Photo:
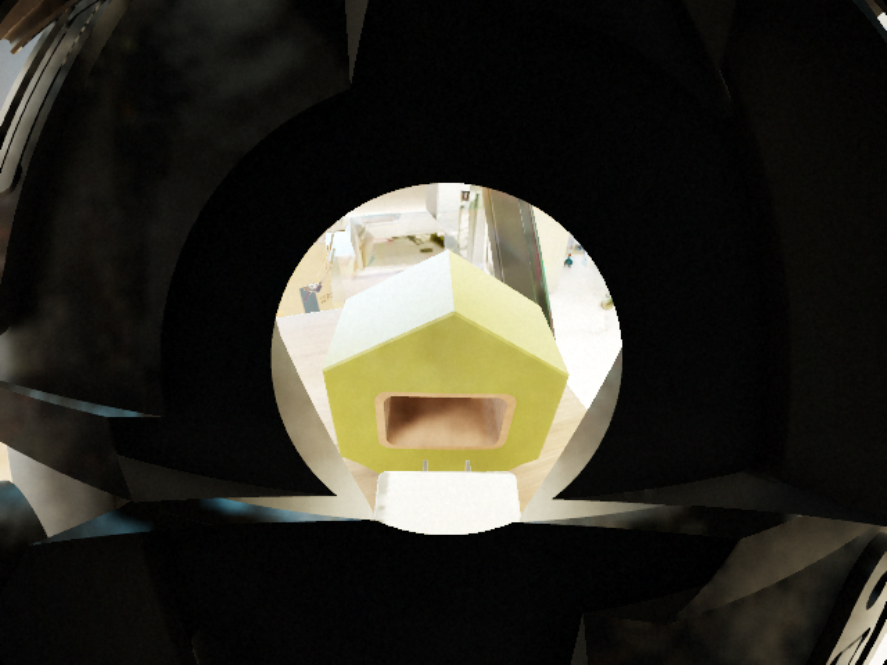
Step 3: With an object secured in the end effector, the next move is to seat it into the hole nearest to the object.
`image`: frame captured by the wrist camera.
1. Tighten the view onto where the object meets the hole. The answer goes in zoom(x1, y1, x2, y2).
zoom(310, 390, 530, 610)
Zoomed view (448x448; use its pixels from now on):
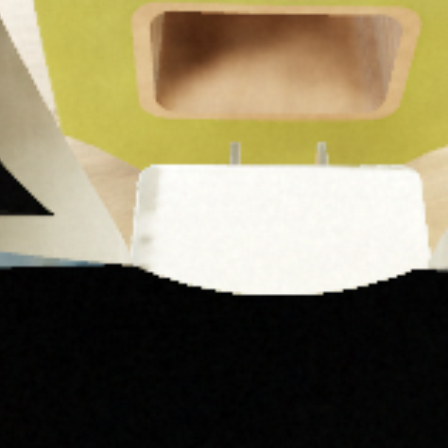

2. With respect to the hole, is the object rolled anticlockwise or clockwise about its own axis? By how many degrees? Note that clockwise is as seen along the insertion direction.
Anticlockwise, 2°
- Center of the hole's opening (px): (273, 67)
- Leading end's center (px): (278, 151)
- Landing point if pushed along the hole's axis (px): (274, 69)

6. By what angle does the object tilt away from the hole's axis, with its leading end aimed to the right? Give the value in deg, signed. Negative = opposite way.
1

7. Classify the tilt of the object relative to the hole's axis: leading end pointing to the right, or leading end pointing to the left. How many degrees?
Right, 1°
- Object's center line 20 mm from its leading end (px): (279, 275)
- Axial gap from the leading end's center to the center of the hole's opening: 16.5 mm

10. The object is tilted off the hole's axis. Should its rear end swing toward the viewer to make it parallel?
Yes

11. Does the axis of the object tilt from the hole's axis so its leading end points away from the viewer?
No
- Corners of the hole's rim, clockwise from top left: (148, 9), (406, 15), (381, 114), (155, 111)
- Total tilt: 4°
